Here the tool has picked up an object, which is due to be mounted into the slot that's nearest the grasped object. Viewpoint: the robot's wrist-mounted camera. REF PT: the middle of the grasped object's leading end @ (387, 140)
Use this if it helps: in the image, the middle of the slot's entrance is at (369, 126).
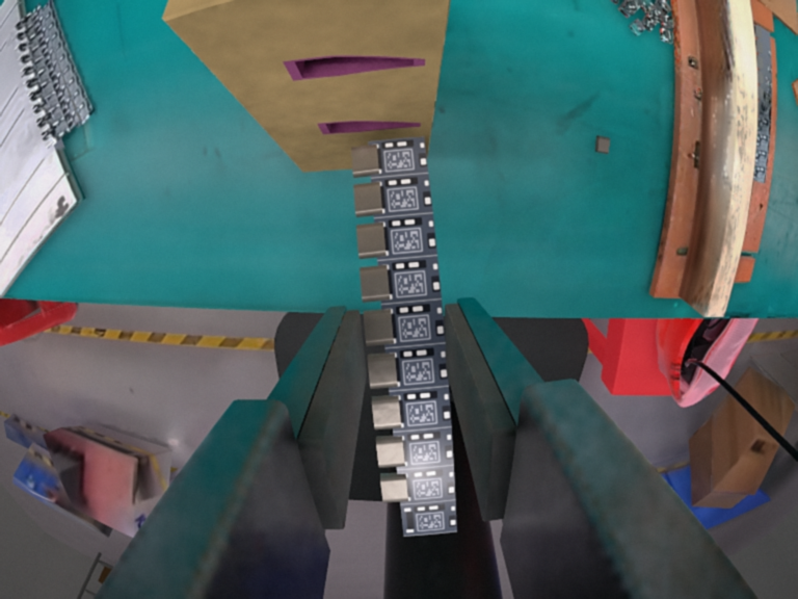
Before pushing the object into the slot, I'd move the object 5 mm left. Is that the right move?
Not yet. Swing the object's tail end 5° left and 3° to the far side, pivoting on its leading end. Then make that move, and guide it straight in.
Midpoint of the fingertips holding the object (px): (404, 340)
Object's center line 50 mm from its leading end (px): (407, 328)
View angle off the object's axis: 64°
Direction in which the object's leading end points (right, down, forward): [-0.10, -0.99, 0.03]
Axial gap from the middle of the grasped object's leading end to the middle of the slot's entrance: 5 mm
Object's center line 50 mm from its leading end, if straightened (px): (389, 328)
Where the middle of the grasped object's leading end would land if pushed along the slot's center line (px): (387, 125)
